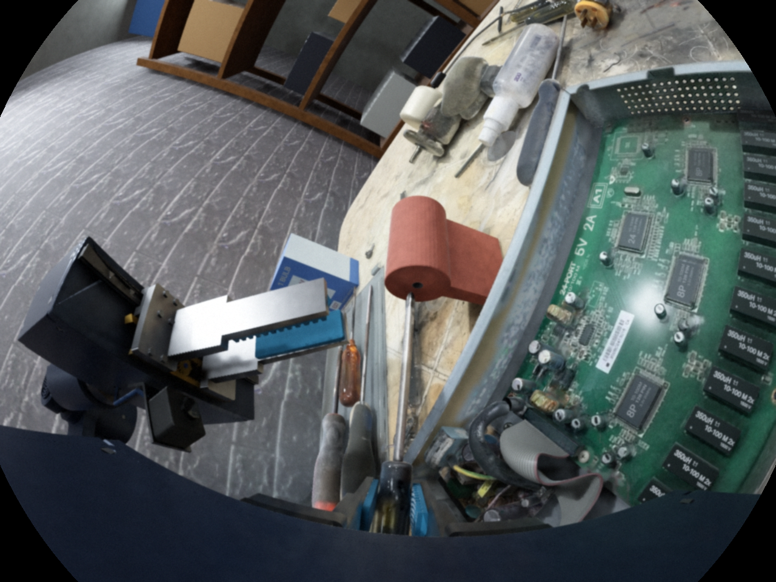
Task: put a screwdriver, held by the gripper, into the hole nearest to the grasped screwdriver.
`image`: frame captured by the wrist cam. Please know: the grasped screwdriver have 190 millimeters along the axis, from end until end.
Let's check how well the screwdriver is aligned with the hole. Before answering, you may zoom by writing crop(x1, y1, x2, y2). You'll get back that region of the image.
crop(360, 250, 460, 350)
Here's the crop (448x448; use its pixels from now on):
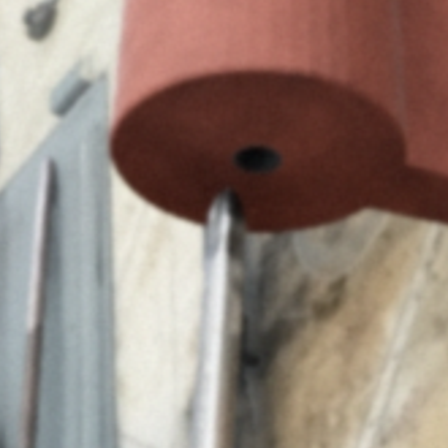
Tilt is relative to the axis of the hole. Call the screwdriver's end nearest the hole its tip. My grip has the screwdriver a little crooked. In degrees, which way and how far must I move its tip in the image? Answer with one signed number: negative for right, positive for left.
1.5°
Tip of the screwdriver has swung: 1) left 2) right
2
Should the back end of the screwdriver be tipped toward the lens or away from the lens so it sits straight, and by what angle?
Toward the lens, 3.6°
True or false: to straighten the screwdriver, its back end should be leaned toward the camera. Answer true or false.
true
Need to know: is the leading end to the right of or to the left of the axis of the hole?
Left
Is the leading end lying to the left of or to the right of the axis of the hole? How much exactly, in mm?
Left, 3.7 mm
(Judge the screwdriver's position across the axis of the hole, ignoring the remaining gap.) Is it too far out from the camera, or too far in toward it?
Too far out from the camera, 3.1 mm.
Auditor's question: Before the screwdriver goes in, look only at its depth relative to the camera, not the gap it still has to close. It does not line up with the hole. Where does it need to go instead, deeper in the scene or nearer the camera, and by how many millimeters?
Nearer the camera, 3.1 mm
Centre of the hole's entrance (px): (257, 159)
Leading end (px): (229, 189)
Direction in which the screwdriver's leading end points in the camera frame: [0.09, -0.88, 0.47]
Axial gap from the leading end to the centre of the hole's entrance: 3.0 mm
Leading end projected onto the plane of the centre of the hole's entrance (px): (229, 171)
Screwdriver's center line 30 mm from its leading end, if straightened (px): (221, 393)
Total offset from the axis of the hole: 4.9 mm
